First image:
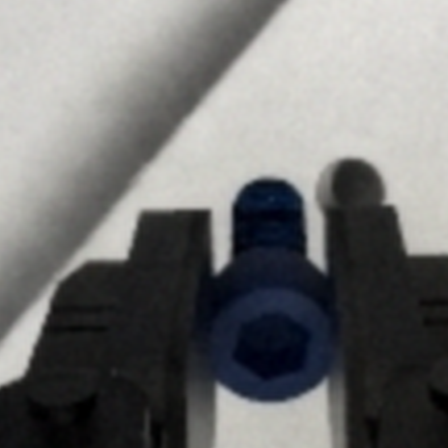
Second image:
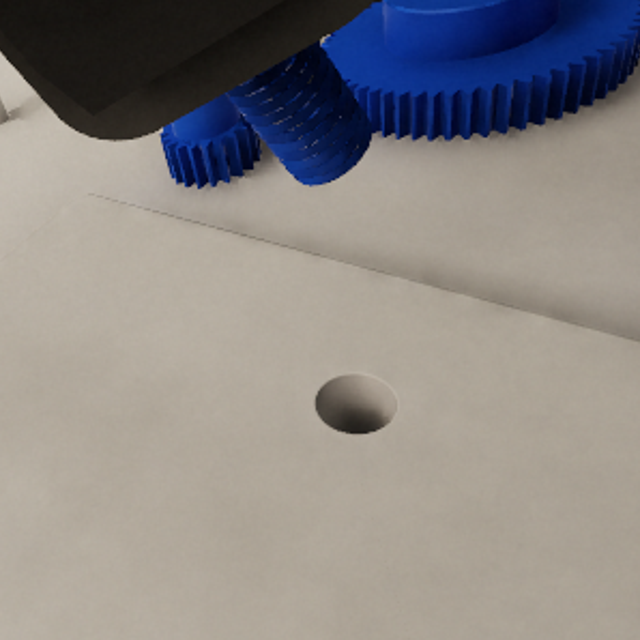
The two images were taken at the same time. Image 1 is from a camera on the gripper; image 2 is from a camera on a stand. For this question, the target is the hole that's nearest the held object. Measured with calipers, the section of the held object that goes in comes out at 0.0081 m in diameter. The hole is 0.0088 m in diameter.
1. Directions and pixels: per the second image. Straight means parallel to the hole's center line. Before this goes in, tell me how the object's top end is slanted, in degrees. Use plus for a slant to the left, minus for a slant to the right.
+20°

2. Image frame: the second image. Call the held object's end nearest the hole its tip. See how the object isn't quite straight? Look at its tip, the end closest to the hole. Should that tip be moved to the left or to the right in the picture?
Left

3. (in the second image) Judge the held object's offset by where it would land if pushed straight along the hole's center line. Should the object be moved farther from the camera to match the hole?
No

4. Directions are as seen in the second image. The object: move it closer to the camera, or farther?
Closer

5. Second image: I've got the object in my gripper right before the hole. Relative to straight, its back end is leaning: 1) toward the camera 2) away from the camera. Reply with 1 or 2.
1

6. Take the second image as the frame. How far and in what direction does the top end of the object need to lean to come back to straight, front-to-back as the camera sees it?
15° away from the camera

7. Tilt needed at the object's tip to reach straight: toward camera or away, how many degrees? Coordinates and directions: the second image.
Toward, 15°
